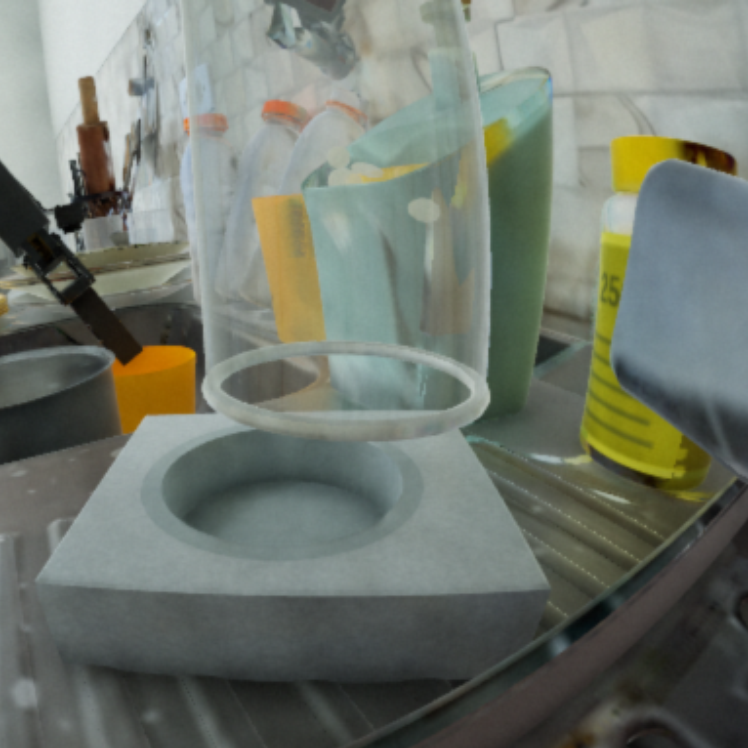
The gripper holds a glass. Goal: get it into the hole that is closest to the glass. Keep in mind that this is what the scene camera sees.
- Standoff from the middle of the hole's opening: 31.3 mm
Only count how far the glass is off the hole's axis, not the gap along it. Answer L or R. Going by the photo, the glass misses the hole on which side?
R
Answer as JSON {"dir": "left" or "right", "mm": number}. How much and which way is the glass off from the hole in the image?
{"dir": "right", "mm": 15.7}
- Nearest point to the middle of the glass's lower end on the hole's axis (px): (277, 362)
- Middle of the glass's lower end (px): (346, 387)
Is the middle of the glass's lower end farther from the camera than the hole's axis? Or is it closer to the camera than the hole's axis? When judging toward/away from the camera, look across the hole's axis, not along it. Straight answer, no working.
Closer
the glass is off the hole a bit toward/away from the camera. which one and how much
toward, 19.9 mm
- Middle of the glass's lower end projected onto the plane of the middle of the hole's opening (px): (342, 514)
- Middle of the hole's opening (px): (281, 474)
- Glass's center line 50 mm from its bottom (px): (337, 144)
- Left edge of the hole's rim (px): (164, 474)
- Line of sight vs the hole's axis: 62 deg
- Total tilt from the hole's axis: 1 deg
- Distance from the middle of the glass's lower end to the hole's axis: 25.3 mm
